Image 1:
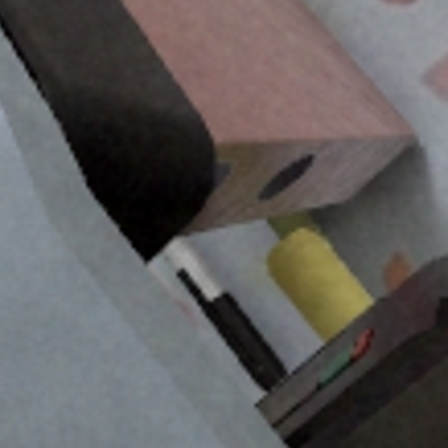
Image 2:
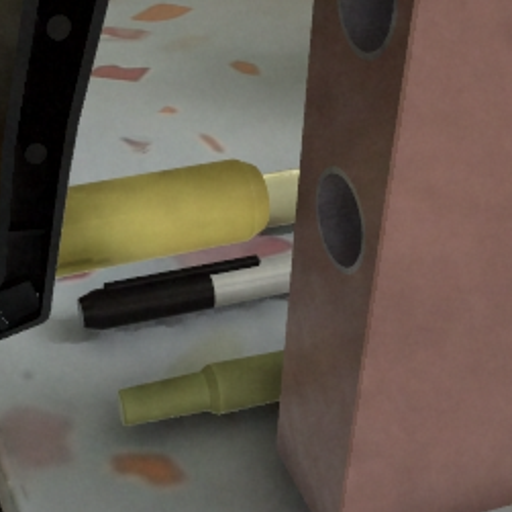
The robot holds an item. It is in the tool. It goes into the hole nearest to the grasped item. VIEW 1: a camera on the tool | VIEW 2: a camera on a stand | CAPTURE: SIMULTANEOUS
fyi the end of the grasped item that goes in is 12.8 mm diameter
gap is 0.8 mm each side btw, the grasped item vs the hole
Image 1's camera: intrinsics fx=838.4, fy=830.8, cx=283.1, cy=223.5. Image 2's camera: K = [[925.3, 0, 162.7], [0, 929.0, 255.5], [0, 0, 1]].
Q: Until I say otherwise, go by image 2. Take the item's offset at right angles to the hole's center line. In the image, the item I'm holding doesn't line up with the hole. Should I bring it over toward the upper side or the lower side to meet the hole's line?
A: lower

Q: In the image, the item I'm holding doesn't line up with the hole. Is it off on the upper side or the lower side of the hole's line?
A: upper

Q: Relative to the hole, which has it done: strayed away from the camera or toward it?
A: away

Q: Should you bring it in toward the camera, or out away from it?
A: In toward the camera
